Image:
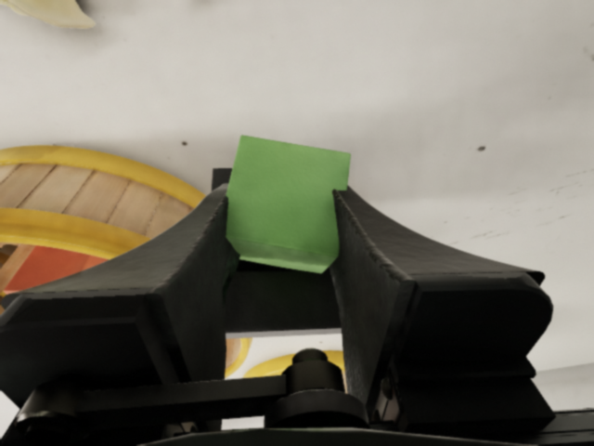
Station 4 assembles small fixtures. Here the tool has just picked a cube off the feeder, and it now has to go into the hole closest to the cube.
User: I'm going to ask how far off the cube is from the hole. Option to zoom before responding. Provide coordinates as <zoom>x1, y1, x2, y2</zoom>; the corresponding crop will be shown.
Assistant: <zoom>160, 130, 350, 320</zoom>
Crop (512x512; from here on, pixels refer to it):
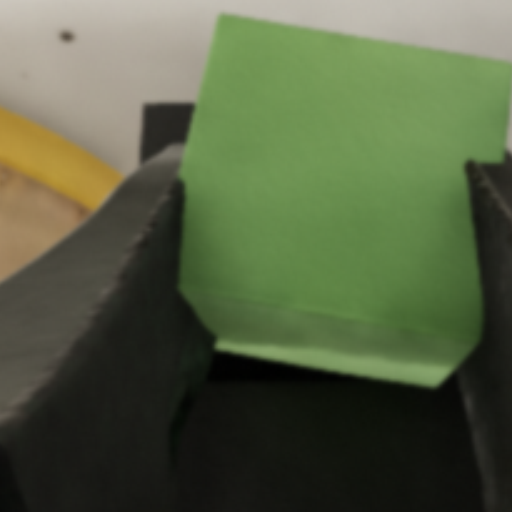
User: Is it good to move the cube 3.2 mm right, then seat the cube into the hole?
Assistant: No. That move goes the wrong way. Tilt the cube's tail end 6° away from the camera, pivoting on its leading end. Turn it 11° counterclockwise, as seen from its tail end. Shift the cube 3.2 mm left. Then slide it straight in.
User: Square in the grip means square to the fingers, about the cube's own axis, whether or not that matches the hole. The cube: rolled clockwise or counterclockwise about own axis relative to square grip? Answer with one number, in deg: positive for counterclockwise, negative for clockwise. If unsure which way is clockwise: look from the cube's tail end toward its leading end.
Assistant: -11
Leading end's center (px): [336, 255]
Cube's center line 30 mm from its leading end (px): [336, 177]
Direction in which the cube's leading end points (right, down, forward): [-0.04, 0.30, 0.95]
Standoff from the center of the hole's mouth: 1.9 mm
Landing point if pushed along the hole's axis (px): [336, 260]
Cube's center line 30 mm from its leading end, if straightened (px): [340, 154]
